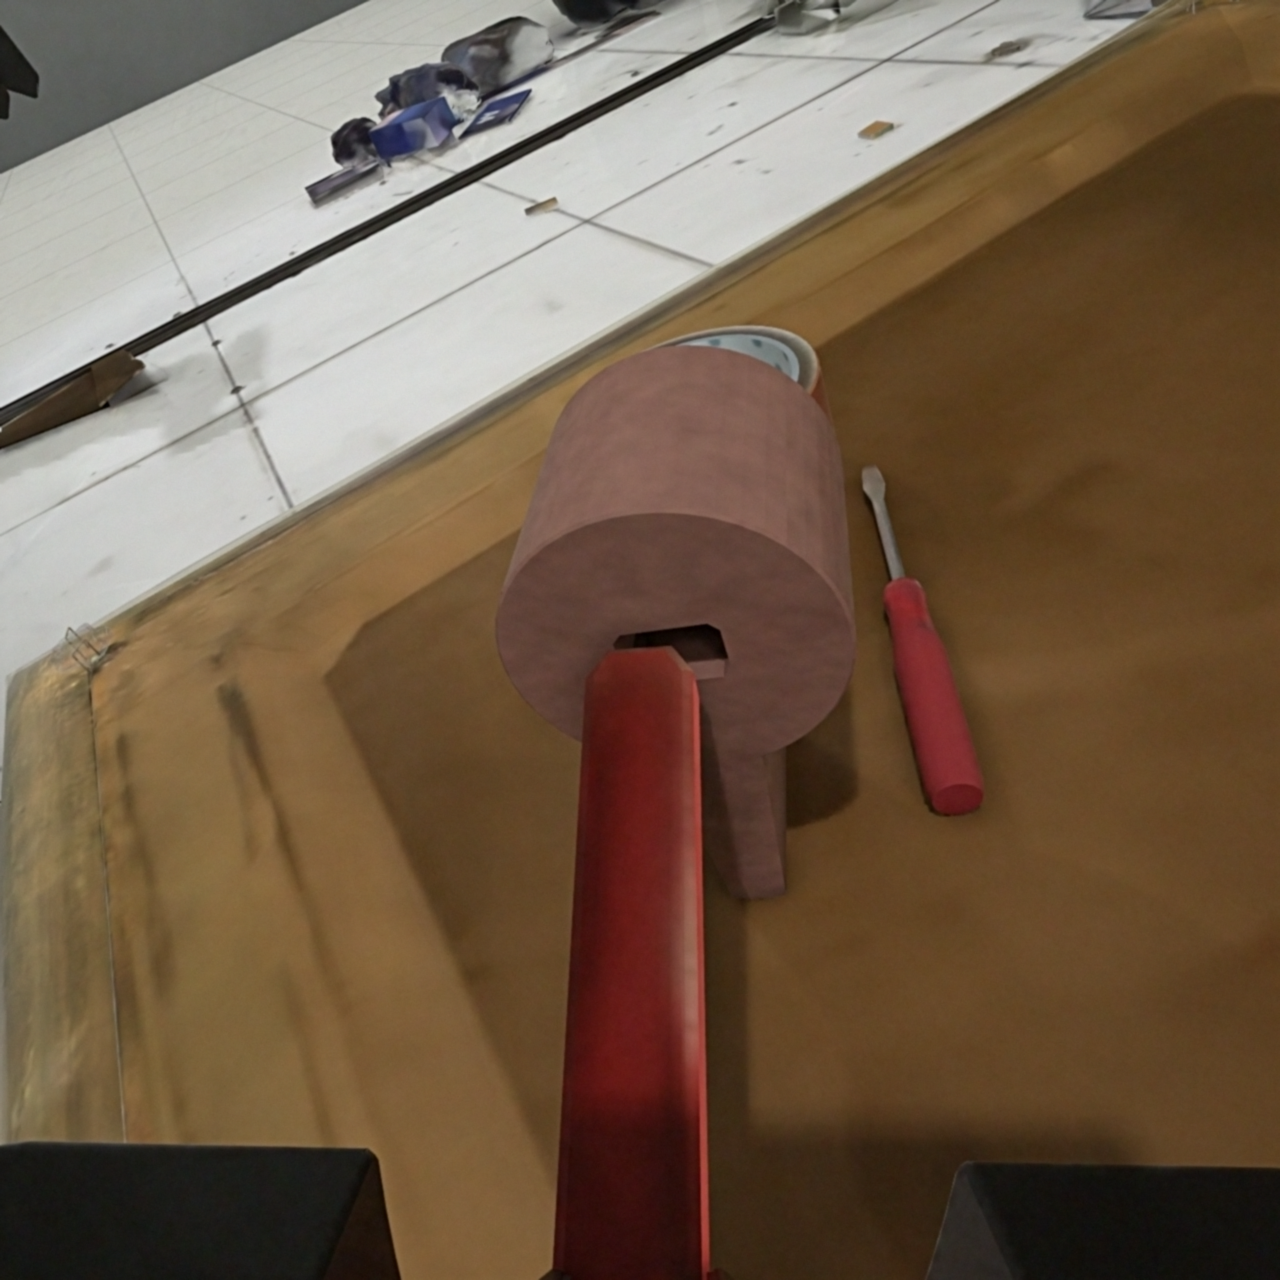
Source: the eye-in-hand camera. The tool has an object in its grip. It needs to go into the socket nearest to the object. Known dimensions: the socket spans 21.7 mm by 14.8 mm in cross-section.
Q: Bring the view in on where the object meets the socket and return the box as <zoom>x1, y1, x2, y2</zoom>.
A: <zoom>340, 550, 860, 1070</zoom>
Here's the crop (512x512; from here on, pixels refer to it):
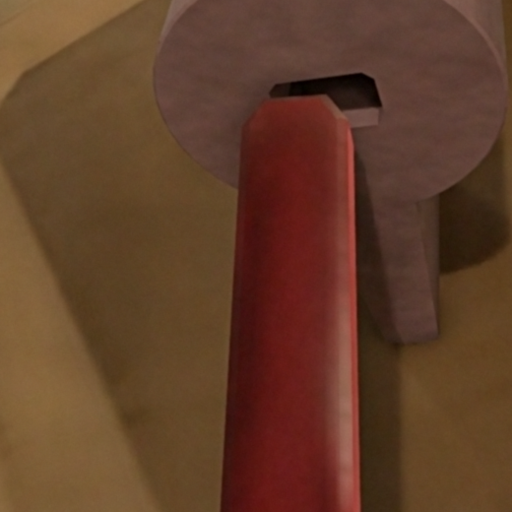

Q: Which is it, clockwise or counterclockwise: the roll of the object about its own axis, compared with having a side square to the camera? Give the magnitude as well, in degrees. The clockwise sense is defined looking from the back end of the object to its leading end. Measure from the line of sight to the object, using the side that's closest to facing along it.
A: 10 degrees counterclockwise

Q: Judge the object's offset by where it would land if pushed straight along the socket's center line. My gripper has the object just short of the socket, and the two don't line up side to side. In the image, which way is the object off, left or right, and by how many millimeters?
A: Left, 5.5 mm

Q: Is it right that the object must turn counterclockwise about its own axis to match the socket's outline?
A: Yes

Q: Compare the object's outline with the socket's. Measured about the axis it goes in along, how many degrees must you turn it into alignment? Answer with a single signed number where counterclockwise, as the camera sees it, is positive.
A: +8 degrees

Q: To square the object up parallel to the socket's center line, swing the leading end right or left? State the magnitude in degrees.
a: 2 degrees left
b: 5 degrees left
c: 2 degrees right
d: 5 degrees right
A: d

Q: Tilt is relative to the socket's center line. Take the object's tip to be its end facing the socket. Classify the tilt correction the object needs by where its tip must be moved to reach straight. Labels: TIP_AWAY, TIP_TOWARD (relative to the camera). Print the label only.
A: TIP_AWAY

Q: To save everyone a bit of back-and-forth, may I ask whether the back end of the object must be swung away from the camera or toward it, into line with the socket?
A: Toward
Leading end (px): (299, 109)
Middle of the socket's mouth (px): (327, 104)
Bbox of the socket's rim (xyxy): [265, 71, 387, 135]
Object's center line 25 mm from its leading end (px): (295, 223)
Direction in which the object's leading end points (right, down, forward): [0.03, -0.84, 0.55]
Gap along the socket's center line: 2.2 mm
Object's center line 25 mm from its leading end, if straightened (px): (284, 207)
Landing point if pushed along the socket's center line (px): (300, 102)
